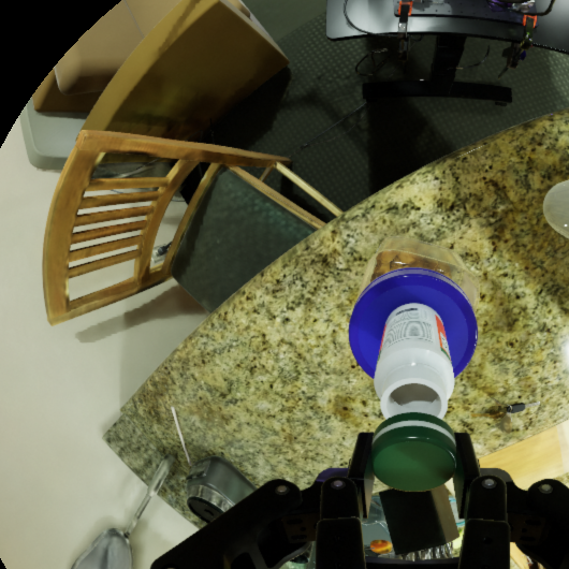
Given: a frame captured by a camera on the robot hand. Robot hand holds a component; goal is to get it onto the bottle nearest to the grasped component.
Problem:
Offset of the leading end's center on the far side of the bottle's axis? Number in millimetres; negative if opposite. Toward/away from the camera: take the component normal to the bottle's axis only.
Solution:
-5.2
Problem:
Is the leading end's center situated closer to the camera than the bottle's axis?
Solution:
Yes
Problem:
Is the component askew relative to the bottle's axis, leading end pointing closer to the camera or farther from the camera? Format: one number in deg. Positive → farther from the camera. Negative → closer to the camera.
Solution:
-2
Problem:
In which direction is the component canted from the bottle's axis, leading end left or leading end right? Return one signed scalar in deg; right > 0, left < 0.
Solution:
1
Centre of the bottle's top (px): (414, 406)
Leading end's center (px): (414, 443)
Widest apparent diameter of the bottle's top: 67 px
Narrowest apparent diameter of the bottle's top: 52 px
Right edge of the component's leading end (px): (455, 443)
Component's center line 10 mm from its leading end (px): (413, 459)
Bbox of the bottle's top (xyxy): [380, 377, 447, 430]
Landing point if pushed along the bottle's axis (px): (414, 398)
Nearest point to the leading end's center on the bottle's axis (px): (413, 450)
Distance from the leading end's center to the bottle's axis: 5.2 mm
